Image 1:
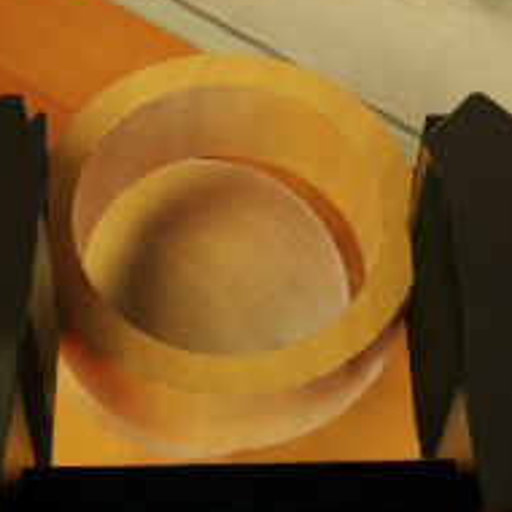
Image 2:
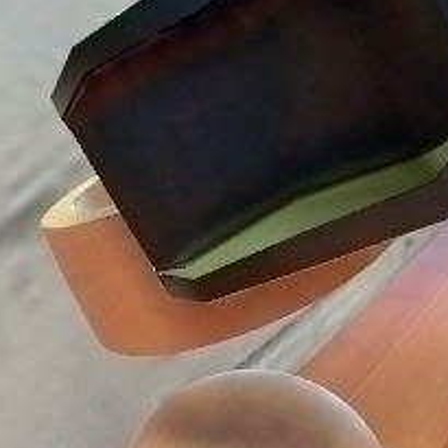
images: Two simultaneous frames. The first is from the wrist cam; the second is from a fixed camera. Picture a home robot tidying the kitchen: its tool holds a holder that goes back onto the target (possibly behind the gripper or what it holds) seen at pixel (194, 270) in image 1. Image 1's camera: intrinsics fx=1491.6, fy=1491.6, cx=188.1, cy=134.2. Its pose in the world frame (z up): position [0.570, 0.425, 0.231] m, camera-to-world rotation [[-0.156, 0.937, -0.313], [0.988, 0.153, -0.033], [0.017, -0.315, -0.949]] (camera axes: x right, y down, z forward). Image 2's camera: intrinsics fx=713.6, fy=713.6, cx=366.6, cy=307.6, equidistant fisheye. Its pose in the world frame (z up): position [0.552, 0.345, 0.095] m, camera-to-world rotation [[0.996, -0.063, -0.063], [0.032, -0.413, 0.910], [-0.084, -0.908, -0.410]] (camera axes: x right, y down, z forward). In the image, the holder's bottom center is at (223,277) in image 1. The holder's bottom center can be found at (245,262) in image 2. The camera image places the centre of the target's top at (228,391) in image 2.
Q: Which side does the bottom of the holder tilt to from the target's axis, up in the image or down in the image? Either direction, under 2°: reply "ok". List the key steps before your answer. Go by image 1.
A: Bottom at (223,277)
10 mm back along its center line: (226,236)
If it were straight, that would be at (227,256)
The difference has a component of 21.0 px up in the image
At about 9.06 px/mm, that's 21.0 / 9.06 = 2.3 mm
Its back end leans asin(2.3 / 10) = 13° that way, so its bottom points down in the image
Final answer: down
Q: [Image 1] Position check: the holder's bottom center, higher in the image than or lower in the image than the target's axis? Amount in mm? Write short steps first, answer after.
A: Bottom at (223,277), target at (194,270)
Gap along the axis ≈ 16.1 mm
Pushed straight on, it lands at (218,306)
Its miss has a component of 36.5 px down in the image
Scale that way ≈ 7.91 px/mm
Offset = 36.5 / 7.91 = 4.6 mm
Final answer: 4.6 mm lower
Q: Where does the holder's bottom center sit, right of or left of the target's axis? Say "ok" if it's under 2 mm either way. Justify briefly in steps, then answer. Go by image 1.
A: Bottom at (223,277), target at (194,270)
Gap along the axis ≈ 16.1 mm
Pushed straight on, it lands at (218,306)
Its miss has a component of 24.4 px right
Scale that way ≈ 8.05 px/mm
Offset = 24.4 / 8.05 = 3.0 mm
Final answer: right
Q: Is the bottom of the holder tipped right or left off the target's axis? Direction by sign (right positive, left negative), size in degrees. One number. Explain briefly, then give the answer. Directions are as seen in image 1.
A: Bottom at (223,277)
10 mm back along its center line: (226,236)
If it were straight, that would be at (227,256)
The difference has a component of 1.3 px left
At about 9.31 px/mm, that's 1.3 / 9.31 = 0.1 mm
Its back end leans asin(0.1 / 10) = 1° that way, so its bottom points right
Final answer: 1
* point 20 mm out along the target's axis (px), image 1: (197,229)
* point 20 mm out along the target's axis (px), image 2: (201,245)
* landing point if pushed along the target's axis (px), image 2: (264,376)
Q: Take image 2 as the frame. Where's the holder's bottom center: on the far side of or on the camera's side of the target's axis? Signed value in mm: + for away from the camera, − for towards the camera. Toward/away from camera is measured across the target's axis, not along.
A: 2.5
